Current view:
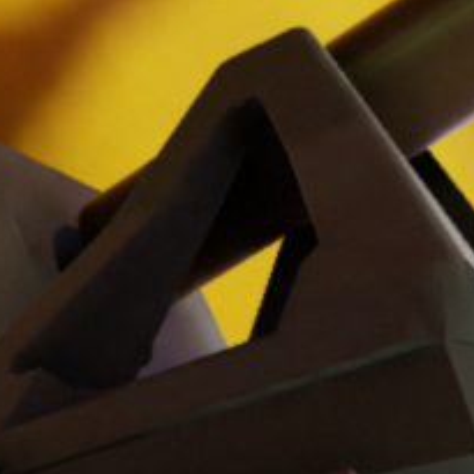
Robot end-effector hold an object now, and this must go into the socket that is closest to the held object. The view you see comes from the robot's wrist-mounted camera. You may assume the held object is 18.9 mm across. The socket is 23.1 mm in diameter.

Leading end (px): (114, 263)
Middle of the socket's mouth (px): (104, 294)
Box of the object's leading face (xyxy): [73, 207, 154, 321]
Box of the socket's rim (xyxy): [52, 225, 153, 367]
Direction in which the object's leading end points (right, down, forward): [-0.80, 0.54, 0.27]
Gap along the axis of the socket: 3.2 mm
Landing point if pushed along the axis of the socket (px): (97, 274)
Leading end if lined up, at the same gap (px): (122, 283)
